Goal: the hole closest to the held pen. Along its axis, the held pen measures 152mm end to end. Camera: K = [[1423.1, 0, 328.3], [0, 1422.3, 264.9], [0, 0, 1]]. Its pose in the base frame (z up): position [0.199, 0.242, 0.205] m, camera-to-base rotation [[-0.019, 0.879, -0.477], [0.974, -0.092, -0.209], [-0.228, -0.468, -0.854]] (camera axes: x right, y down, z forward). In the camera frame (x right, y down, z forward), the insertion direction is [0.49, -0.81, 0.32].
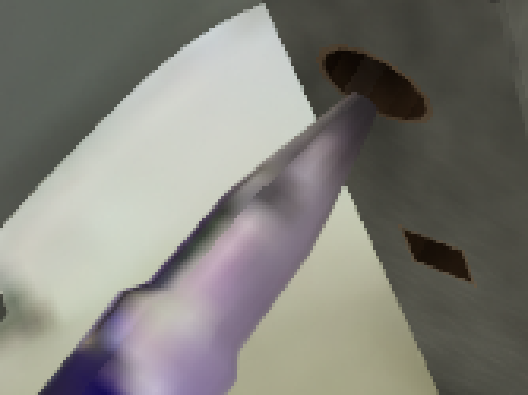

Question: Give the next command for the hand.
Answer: Swing the held pen's tail end 6° to the right and 3° toward the viewer, pivoting on its leading end. Then slide it straight in.
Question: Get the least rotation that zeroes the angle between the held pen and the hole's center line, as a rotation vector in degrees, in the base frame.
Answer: [0, 0, 7]
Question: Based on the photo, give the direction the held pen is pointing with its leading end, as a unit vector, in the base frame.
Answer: [-0.81, 0.58, 0.01]
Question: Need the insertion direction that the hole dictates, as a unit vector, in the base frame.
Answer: [-0.87, 0.49, 0.00]
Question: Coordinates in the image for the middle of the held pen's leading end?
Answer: (364, 102)
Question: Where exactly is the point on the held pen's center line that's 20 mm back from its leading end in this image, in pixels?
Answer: (225, 280)
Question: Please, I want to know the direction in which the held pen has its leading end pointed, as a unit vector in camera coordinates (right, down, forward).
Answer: [0.58, -0.77, 0.26]
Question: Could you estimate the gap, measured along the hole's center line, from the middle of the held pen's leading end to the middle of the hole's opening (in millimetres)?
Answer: 1.8
